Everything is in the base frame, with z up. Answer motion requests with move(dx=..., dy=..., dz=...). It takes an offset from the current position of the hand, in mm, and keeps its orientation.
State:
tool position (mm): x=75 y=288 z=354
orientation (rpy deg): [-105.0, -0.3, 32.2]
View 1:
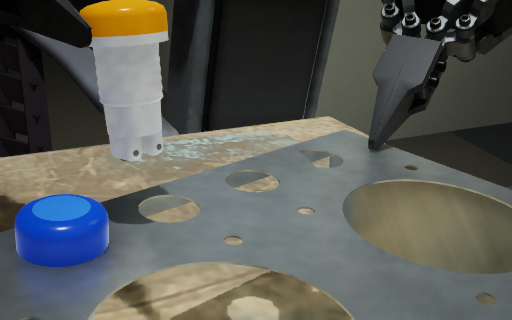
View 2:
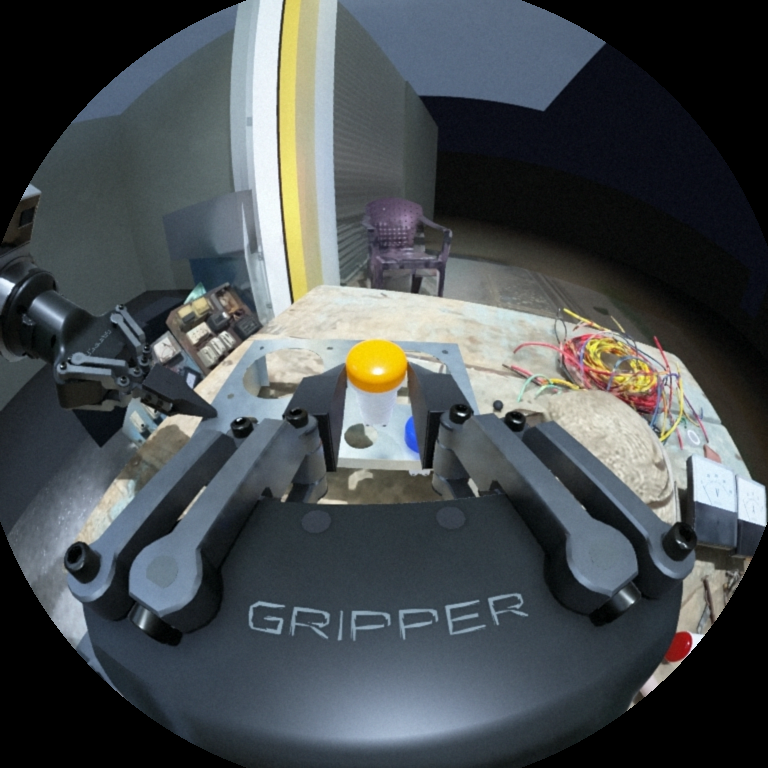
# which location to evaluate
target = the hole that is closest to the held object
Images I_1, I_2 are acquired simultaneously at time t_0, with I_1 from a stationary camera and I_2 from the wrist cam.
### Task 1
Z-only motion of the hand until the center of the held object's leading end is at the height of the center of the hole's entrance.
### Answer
move(dx=0, dy=0, dz=-20)
